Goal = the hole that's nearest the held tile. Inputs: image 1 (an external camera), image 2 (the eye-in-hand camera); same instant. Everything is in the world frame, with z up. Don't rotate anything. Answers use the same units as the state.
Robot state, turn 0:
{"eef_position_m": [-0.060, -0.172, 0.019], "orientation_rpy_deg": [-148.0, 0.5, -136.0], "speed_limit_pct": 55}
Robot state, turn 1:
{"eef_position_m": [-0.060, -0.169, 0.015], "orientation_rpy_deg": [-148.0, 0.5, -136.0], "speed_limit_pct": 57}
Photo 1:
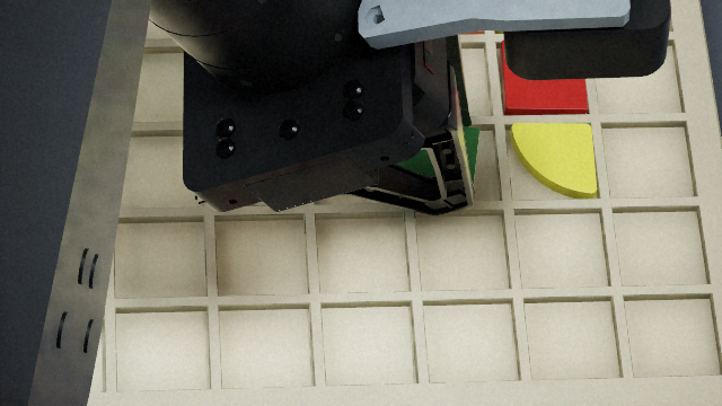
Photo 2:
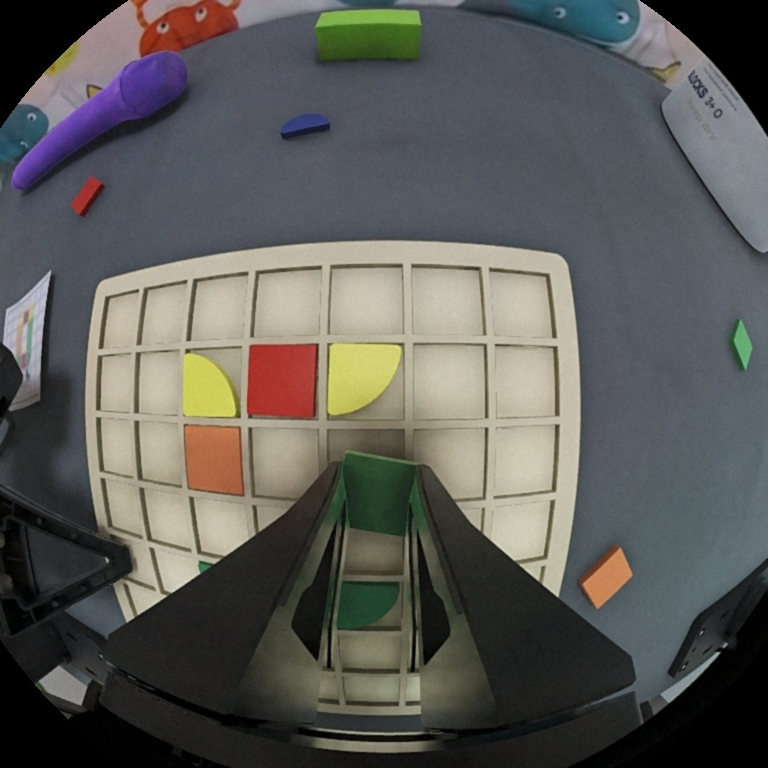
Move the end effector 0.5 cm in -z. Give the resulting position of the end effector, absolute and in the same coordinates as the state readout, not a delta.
[-0.060, -0.169, 0.010]
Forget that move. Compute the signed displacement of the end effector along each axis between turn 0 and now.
[0.000, 0.003, -0.004]
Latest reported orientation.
[-148.0, 0.5, -136.0]
